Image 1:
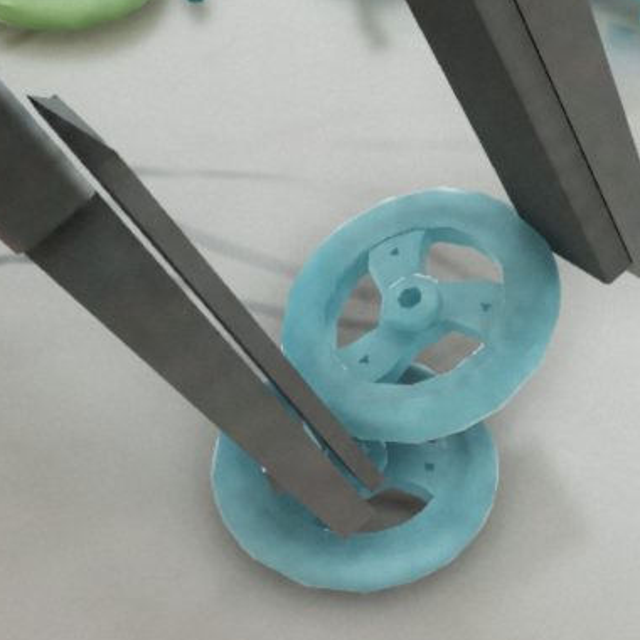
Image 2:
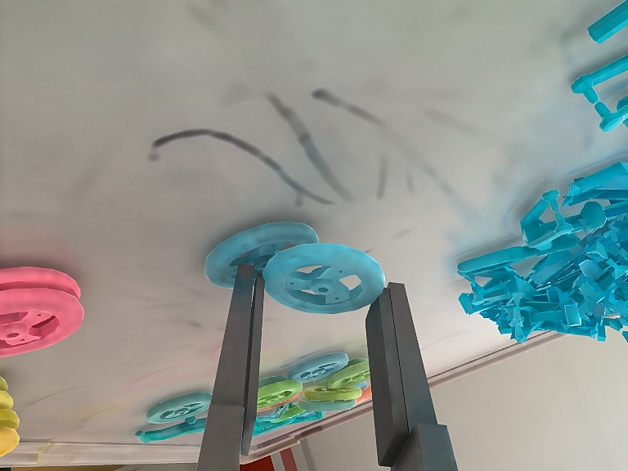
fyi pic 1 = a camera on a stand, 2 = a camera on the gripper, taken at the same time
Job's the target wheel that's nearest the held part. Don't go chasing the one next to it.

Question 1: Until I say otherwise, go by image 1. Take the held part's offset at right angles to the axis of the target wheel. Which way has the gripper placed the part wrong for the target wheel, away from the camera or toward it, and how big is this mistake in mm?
Away from the camera, 12 mm.
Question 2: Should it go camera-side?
Yes.
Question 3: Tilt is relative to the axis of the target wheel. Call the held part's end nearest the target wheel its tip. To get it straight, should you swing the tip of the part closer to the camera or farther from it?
closer
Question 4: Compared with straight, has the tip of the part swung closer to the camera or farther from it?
farther
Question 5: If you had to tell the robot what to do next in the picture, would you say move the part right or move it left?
I'd say move it left.
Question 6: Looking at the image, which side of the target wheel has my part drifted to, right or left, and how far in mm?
Right, 7 mm
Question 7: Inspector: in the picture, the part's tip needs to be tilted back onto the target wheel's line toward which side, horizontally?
Left
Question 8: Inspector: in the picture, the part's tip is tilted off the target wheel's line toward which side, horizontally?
Right
